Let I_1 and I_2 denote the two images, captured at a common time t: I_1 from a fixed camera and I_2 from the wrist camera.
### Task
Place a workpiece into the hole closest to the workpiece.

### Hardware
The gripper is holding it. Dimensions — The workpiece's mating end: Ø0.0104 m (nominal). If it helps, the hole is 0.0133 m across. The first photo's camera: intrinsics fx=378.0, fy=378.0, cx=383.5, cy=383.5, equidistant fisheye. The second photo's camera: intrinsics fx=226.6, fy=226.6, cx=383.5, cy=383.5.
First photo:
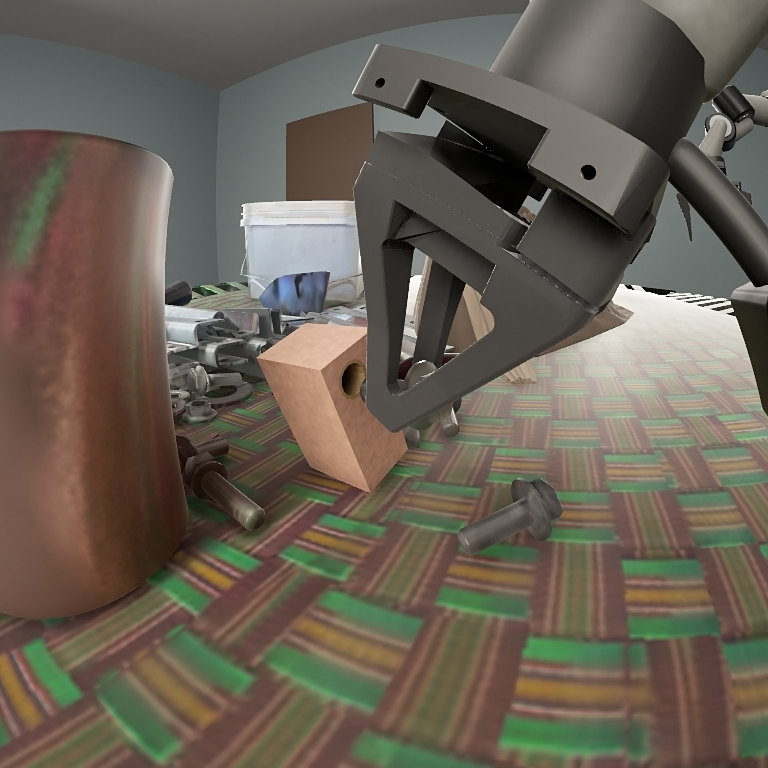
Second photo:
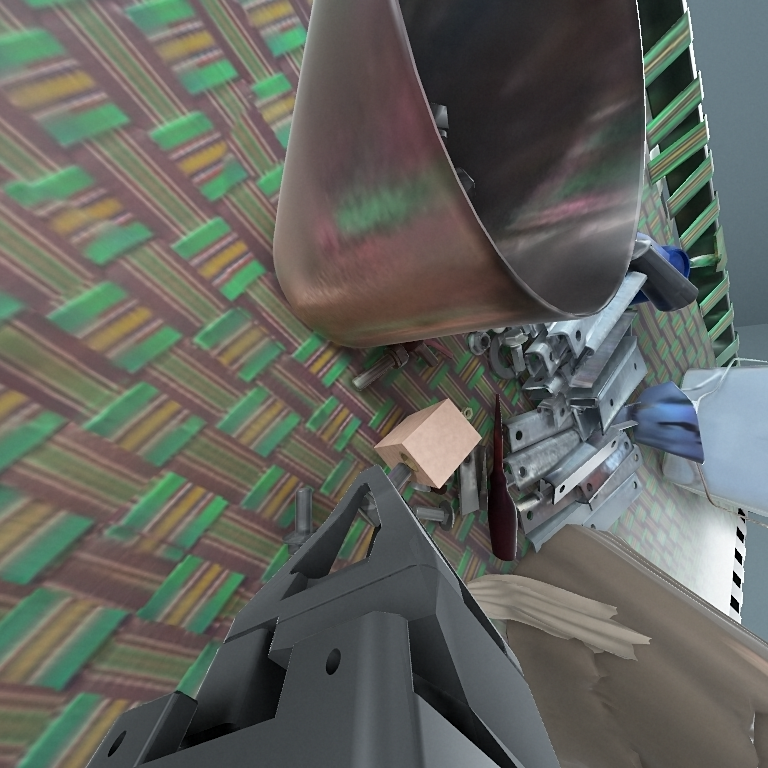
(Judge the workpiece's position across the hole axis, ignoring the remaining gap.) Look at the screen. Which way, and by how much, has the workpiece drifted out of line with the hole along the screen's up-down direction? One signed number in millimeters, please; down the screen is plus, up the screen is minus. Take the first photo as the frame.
+3.1 mm
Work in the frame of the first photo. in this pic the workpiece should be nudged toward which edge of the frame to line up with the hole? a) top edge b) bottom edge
a
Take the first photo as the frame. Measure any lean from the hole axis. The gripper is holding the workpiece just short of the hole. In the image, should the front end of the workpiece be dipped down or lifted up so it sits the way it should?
up
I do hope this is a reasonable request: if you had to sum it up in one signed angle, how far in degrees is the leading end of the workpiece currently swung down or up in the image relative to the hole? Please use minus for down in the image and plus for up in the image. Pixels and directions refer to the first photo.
-5°
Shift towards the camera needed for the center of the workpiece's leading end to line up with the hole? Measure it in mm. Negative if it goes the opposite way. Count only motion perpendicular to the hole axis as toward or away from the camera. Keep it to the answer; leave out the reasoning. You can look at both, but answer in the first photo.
7.0
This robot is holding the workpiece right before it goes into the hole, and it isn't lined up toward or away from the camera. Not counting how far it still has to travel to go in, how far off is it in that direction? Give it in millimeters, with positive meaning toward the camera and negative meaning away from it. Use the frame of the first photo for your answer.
-7.0 mm
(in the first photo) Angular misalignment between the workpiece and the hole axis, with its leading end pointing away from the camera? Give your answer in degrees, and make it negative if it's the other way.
2
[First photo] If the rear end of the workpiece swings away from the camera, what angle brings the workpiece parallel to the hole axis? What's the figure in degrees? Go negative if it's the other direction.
2
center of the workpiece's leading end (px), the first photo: x=366, y=390
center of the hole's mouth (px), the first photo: x=353, y=379
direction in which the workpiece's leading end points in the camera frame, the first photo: [-0.78, -0.06, 0.63]
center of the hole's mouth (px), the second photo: x=408, y=461
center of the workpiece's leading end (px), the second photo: x=405, y=467
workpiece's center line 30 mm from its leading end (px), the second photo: x=372, y=507
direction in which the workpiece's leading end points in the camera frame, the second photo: [0.67, -0.57, 0.48]
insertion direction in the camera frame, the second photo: [0.72, -0.56, 0.40]
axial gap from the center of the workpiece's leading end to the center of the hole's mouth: 1.5 mm
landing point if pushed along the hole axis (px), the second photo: x=407, y=465
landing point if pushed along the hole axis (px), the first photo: x=363, y=389
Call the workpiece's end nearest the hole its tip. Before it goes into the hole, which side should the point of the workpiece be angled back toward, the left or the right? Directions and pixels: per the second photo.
It should be angled back toward the right.
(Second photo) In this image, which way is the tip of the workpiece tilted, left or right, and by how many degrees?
Left, 3 degrees
